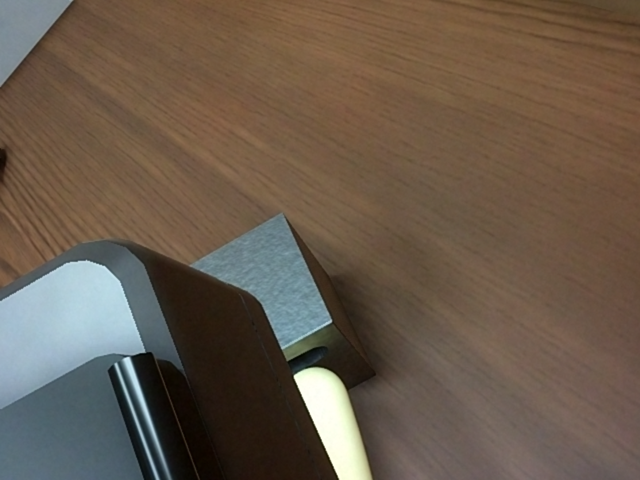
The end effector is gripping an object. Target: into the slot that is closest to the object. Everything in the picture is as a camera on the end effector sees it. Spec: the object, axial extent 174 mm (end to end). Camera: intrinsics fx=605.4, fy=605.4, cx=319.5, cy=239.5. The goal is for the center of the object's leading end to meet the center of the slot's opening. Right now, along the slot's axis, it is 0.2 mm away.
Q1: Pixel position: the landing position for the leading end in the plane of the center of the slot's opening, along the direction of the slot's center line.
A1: (302, 372)

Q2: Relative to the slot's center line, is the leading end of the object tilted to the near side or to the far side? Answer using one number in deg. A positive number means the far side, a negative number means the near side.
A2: 8.9

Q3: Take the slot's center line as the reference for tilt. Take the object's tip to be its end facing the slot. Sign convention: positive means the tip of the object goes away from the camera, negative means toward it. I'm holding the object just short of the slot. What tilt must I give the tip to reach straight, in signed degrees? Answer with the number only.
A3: -8.9

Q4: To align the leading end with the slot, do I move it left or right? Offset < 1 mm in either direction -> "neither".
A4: Left

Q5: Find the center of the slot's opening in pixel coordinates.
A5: (294, 365)

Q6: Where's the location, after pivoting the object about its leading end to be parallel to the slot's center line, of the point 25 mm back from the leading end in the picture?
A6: (331, 445)

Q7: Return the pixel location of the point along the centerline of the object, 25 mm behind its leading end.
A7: (324, 441)

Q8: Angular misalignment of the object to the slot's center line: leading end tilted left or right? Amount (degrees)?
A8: Right, 2.8°

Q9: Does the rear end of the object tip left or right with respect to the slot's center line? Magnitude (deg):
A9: Left, 2.8°

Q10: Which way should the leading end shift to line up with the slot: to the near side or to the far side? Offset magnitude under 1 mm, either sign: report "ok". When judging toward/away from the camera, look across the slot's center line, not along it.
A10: Near side

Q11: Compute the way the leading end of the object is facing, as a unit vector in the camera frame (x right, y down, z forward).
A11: [-0.28, -0.62, 0.73]

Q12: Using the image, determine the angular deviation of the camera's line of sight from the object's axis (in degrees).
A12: 53.9°

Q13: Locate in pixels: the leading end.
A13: (302, 373)

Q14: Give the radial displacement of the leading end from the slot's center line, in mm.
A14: 6.6 mm
